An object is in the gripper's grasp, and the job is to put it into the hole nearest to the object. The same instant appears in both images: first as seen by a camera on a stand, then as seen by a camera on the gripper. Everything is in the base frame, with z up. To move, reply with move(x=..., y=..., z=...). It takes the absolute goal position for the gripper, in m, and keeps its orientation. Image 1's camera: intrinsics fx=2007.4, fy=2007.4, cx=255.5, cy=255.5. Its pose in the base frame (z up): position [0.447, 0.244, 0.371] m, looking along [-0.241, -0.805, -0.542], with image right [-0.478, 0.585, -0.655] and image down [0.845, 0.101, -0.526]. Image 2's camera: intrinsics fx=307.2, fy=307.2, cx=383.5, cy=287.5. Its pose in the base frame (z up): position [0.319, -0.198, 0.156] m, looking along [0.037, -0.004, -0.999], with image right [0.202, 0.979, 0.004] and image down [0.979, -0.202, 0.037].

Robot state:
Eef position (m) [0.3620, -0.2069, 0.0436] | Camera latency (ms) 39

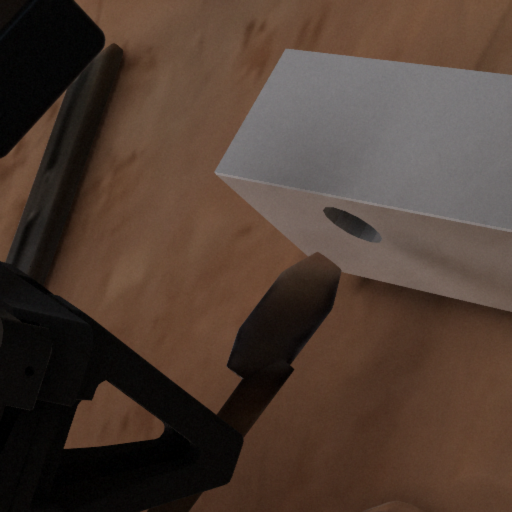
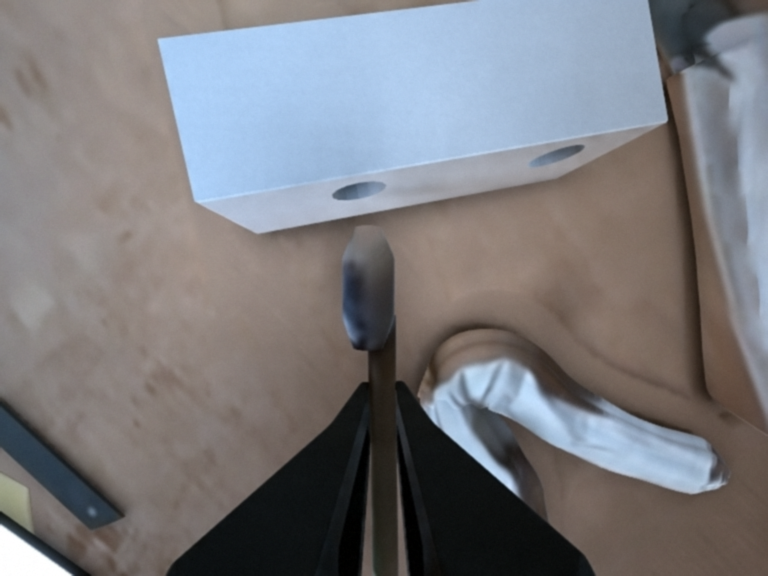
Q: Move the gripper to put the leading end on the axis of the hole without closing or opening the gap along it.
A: move(x=0.3620, y=-0.2075, z=0.0421)

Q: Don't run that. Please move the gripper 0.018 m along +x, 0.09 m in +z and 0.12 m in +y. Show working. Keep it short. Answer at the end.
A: Now at [0.3620, -0.2069, 0.0436]
Move by [0.0180, 0.1200, 0.0900]
x: 0.3620 + 0.0180 = 0.3800
y: -0.2069 + 0.1200 = -0.0869
z: 0.0436 + 0.0900 = 0.1336
Answer: move(x=0.3800, y=-0.0869, z=0.1336)

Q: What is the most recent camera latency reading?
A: 39 ms
